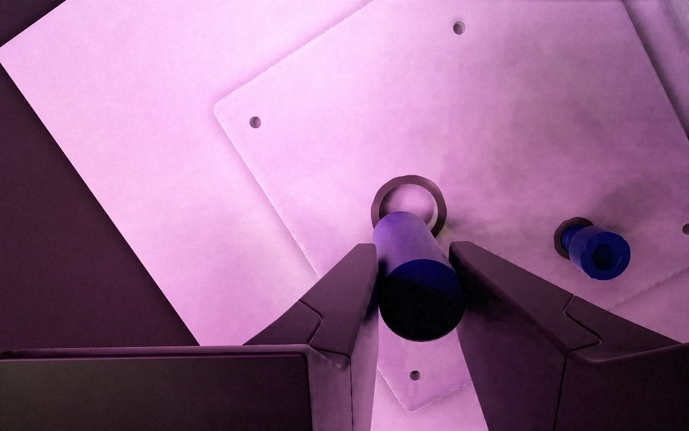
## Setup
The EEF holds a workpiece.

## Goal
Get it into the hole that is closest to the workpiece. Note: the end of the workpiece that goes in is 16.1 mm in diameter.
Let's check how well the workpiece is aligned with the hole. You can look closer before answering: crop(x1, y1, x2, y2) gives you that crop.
crop(280, 190, 500, 410)
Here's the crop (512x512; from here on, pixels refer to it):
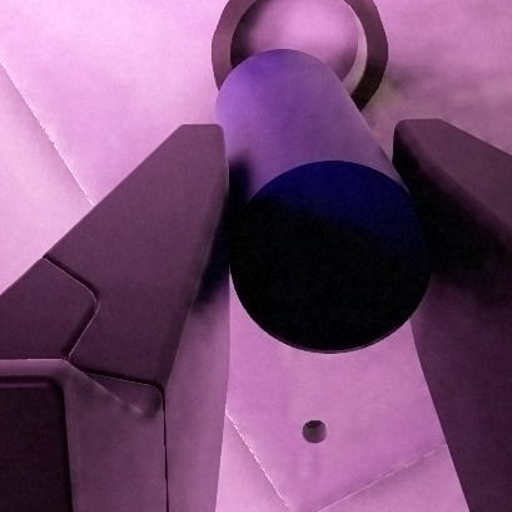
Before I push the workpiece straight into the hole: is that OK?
No. Move the workpiece 2.6 mm right and 6.0 mm toward the top of the picture. Then guide it straight in.
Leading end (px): (281, 114)
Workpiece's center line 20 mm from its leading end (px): (297, 159)
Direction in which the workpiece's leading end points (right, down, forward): [0.02, -0.19, 0.98]
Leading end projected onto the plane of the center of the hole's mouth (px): (276, 100)
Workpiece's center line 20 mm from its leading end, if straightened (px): (297, 161)
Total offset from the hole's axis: 6.5 mm
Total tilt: 1°
